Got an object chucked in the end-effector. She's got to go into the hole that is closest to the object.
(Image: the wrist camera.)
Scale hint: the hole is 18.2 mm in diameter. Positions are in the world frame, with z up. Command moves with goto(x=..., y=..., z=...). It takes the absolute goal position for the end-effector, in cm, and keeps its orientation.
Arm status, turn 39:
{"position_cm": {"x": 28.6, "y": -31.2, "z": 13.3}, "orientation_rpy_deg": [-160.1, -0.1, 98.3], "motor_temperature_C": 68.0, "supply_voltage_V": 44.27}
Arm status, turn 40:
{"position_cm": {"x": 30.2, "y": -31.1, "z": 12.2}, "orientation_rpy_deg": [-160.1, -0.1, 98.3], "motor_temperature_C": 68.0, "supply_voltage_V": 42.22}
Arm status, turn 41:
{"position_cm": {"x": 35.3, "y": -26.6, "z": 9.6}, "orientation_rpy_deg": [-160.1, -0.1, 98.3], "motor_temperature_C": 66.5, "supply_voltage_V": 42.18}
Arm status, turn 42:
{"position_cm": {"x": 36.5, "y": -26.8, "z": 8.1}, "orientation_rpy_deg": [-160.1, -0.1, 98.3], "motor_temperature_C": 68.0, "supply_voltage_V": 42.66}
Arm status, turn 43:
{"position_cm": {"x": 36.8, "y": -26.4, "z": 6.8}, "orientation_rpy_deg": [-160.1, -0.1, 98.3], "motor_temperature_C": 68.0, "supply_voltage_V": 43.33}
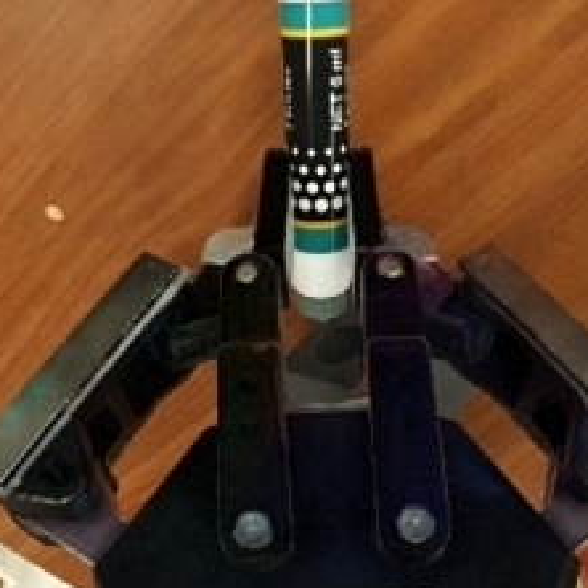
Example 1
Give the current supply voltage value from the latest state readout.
43.33 V
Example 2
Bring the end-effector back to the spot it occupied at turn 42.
goto(x=36.5, y=-26.8, z=8.1)
